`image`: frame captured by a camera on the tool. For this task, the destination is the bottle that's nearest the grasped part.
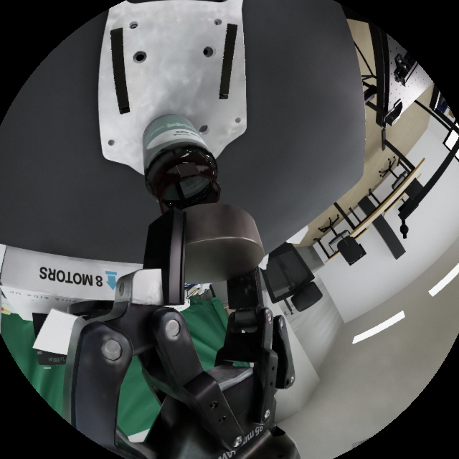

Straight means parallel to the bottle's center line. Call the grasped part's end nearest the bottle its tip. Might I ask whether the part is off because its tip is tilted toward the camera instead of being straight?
No
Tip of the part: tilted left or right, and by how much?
Right by 12.8°
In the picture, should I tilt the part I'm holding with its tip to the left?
Yes
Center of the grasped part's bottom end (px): (207, 237)
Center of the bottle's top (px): (190, 200)
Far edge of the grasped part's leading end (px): (215, 257)
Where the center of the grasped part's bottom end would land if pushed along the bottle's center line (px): (188, 188)
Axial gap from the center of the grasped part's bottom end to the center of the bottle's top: 41.1 mm
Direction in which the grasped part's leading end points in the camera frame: [-0.18, -0.81, 0.56]
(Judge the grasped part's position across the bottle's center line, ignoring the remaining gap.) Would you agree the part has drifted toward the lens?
Yes
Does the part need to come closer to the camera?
No.
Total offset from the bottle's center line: 12.0 mm
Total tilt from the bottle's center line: 13.5 deg
